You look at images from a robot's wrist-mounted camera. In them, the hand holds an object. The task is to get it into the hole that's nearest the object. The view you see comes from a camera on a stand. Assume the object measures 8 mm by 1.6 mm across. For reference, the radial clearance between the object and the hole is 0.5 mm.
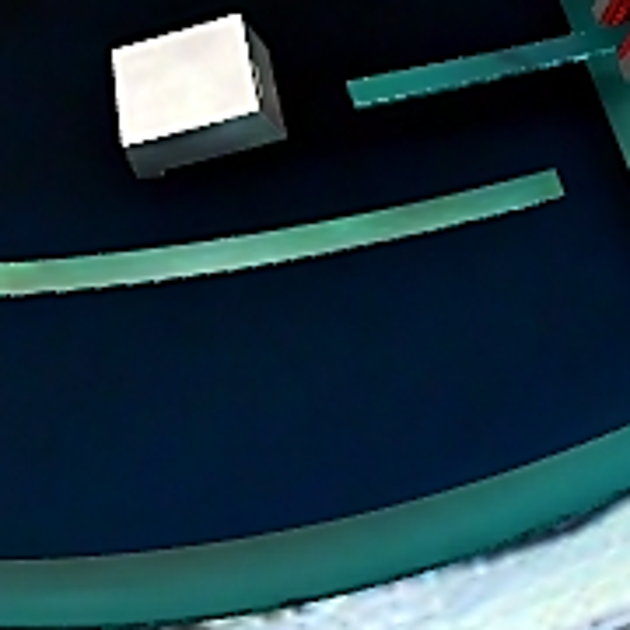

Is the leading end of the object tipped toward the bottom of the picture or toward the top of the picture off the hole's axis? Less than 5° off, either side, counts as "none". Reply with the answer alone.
up
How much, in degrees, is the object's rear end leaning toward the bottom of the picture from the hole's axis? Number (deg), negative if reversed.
6
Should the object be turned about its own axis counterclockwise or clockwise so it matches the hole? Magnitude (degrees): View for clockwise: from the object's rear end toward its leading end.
Hard to tell from this view: somewhere between 7° clockwise and 41° counterclockwise. A closer look or another angle would help.
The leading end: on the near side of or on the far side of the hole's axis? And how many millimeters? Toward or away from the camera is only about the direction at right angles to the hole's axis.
Can't tell exactly from this view: probably between 3.0 mm to the far side and 19.0 mm to the far side. A closer look or another angle would help.
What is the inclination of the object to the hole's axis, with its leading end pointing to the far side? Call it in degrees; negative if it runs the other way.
-20
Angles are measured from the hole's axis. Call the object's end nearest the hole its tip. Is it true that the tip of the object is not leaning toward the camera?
No
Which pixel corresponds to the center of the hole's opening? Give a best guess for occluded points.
(257, 80)
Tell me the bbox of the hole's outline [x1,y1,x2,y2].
[252, 60, 262, 99]
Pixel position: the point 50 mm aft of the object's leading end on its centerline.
(540, 55)
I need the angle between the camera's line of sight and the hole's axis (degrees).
78°
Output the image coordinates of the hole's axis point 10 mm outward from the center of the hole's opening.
(299, 68)
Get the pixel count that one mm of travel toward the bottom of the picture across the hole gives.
4.4
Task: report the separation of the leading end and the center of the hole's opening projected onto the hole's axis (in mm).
18.8 mm
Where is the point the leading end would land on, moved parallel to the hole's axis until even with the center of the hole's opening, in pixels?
(274, 117)
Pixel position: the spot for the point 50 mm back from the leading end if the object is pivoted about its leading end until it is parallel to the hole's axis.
(556, 29)
